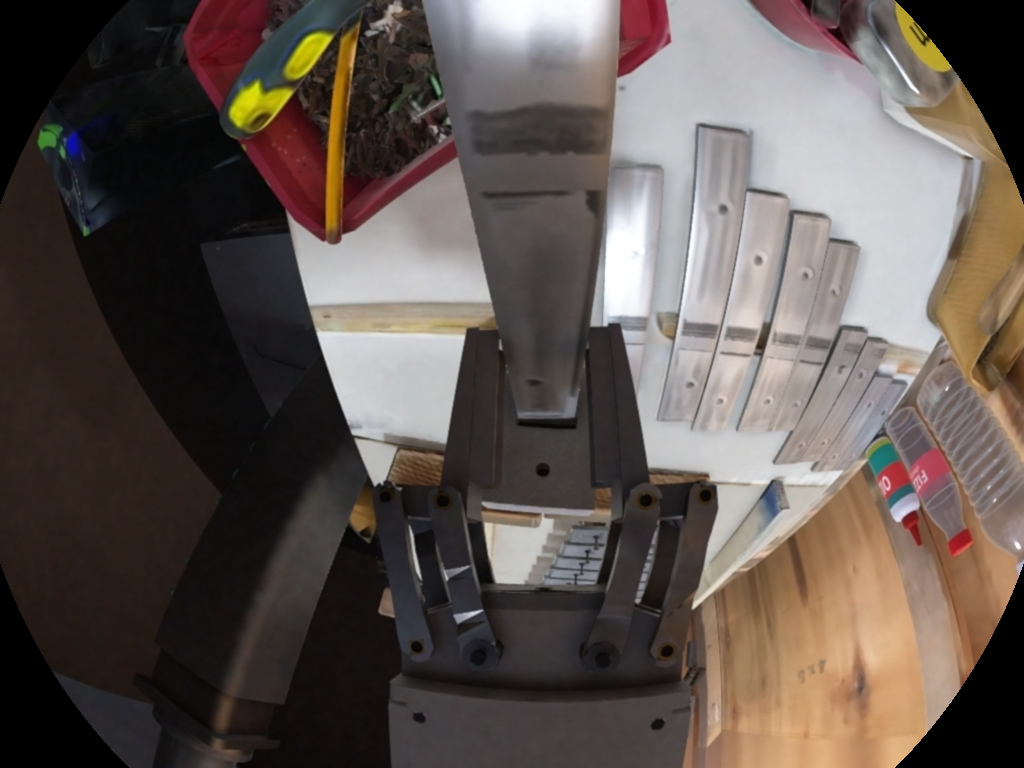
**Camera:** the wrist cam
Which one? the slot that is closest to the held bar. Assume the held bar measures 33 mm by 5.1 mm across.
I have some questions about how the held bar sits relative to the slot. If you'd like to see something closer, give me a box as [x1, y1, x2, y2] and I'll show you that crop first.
[490, 280, 650, 440]
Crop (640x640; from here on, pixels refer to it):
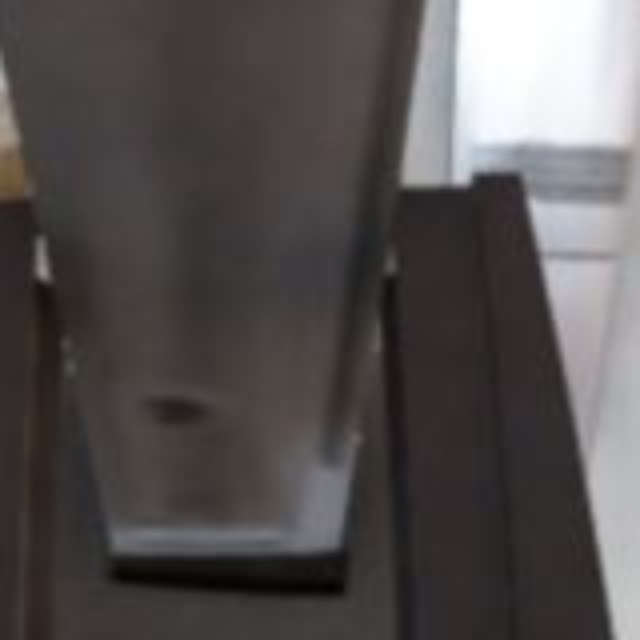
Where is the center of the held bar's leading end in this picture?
(225, 535)
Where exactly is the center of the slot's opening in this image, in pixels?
(226, 566)
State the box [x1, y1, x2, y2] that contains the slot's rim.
[101, 532, 351, 600]
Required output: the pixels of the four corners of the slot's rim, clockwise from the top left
(107, 532), (351, 547), (348, 600), (101, 584)
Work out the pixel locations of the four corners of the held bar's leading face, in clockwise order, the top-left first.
(112, 520), (338, 517), (339, 550), (111, 553)
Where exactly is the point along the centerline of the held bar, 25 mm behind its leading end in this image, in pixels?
(223, 468)
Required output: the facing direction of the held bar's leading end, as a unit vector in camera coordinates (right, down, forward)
[0.09, 0.42, 0.90]
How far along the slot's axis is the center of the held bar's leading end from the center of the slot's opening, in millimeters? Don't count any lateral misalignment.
4 mm
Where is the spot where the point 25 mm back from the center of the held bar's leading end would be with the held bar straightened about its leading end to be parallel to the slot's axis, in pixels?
(223, 469)
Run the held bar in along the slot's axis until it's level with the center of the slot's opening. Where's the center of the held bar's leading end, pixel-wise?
(225, 544)
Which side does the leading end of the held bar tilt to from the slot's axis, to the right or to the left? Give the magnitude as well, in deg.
0°
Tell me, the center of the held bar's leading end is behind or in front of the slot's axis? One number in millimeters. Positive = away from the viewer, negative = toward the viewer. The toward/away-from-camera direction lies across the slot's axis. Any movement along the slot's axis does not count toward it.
+3
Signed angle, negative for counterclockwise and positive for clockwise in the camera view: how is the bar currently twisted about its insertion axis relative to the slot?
-5°
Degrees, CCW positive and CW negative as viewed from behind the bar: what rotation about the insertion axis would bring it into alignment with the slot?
-5°
